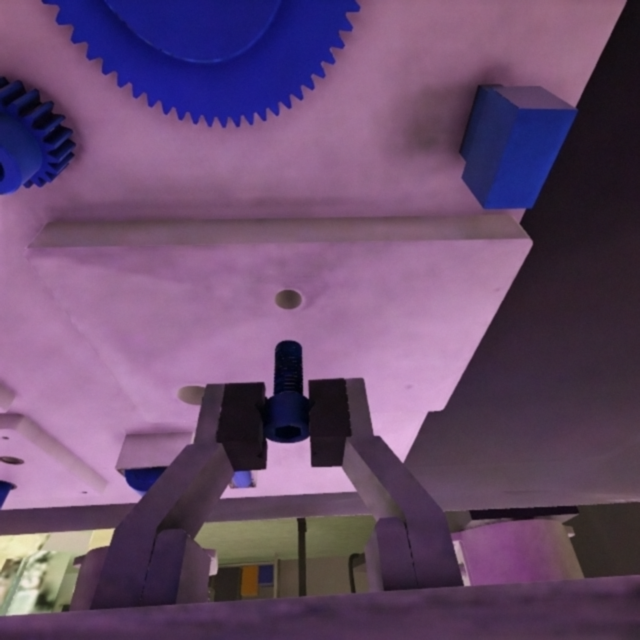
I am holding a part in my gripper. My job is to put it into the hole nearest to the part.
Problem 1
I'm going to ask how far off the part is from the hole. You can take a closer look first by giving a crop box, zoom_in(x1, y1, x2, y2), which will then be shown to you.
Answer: zoom_in(160, 260, 360, 460)
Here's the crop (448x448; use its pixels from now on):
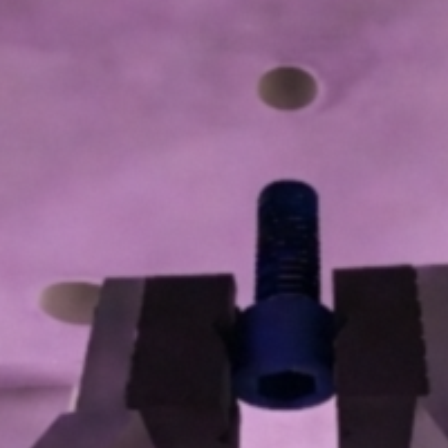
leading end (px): [288, 196]
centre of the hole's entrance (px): [287, 89]
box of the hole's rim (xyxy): [257, 67, 317, 110]
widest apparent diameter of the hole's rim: 60 px
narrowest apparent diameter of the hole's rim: 42 px
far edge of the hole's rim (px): [287, 110]
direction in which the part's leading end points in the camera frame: [-0.05, -0.71, 0.70]
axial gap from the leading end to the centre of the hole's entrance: 19.2 mm
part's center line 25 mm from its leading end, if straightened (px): [286, 367]
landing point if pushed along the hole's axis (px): [288, 97]
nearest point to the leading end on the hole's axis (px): [286, 188]
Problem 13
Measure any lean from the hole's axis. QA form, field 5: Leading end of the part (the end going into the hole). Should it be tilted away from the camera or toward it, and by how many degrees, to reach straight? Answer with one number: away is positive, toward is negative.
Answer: -2°
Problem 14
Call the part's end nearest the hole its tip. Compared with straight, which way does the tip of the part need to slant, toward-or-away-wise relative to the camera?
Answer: Toward the camera
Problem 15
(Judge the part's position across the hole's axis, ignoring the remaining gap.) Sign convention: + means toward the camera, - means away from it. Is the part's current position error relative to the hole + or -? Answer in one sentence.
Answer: The error is -.
